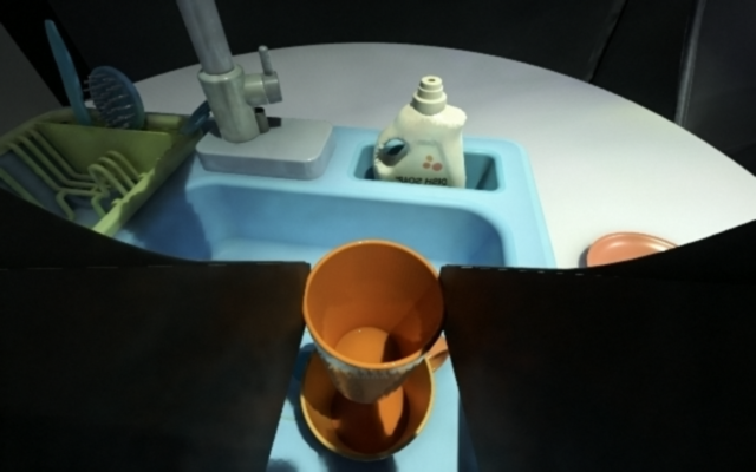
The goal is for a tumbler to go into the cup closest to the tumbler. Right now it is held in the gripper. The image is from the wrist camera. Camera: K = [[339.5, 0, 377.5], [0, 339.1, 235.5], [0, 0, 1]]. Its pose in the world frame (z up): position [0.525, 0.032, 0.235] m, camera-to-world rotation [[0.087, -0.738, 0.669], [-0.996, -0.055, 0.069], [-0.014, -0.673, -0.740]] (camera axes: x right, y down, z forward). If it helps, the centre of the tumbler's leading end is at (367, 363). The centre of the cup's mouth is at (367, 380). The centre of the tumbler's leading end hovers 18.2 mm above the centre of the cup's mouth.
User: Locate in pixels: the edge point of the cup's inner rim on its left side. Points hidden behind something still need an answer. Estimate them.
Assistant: (303, 389)
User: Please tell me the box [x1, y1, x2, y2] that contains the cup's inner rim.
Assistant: [303, 323, 430, 453]
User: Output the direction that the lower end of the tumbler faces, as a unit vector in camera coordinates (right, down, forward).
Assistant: [-0.07, 0.65, 0.76]
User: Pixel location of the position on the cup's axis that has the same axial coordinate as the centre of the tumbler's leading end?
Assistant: (365, 364)
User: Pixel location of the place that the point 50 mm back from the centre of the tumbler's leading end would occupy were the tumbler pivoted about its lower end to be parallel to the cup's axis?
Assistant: (360, 295)
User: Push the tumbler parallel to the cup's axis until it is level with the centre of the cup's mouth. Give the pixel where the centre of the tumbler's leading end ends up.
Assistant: (368, 379)
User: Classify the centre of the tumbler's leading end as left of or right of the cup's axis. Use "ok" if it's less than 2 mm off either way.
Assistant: ok
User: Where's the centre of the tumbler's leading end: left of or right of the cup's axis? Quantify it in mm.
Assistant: Right, 0.7 mm
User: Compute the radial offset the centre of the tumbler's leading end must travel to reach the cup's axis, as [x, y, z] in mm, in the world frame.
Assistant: [-0.5, 0.6, 0.0]
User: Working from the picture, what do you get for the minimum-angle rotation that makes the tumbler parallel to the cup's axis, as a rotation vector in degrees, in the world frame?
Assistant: [-5, 1, 0]
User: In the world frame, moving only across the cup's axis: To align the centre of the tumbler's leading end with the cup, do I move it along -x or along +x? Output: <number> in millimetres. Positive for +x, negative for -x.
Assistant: -0.5
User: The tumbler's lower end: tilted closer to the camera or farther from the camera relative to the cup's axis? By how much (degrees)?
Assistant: Farther, 2°
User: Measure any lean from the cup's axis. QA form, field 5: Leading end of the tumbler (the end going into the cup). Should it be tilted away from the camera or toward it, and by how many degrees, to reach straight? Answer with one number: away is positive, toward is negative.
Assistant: -2°
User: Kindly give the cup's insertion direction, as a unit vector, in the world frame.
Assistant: [0.00, 0.00, -1.00]
